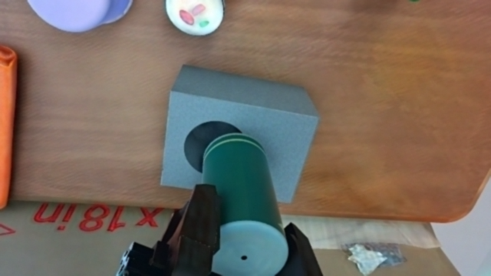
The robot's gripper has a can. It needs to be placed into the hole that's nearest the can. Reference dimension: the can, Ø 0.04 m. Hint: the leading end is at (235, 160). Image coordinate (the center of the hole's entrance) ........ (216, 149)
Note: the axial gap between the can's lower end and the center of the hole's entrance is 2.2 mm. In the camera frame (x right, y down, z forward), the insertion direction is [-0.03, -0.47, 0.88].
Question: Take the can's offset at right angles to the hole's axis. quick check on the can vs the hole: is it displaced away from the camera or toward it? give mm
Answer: away from the camera, 5.6 mm
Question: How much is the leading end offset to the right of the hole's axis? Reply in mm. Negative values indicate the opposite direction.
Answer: 12.1
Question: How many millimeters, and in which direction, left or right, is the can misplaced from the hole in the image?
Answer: 12.1 mm, right
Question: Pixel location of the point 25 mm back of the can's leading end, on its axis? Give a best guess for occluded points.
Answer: (237, 184)
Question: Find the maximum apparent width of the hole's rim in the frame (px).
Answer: 64
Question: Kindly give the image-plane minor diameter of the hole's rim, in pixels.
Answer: 55
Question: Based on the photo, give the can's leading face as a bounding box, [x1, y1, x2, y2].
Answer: [203, 132, 266, 185]
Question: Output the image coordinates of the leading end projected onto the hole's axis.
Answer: (216, 151)
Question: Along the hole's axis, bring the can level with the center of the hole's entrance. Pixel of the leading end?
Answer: (235, 158)
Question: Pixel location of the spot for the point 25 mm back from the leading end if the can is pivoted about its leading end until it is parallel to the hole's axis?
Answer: (235, 183)
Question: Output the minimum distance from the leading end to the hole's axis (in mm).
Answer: 13.3
